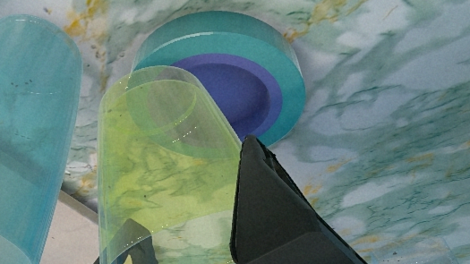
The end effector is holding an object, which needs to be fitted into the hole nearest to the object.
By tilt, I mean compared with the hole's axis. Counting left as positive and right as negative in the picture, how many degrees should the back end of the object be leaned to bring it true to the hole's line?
20°

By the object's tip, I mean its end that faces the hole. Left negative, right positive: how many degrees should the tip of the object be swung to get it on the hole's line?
20°

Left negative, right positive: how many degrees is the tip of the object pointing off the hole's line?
-20°

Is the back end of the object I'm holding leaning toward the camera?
No.

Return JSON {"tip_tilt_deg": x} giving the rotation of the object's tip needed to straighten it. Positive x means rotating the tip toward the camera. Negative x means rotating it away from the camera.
{"tip_tilt_deg": -5}

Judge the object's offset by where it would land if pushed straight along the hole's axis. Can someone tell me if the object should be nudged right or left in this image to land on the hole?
It should be nudged right.

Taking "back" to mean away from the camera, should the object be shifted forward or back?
back
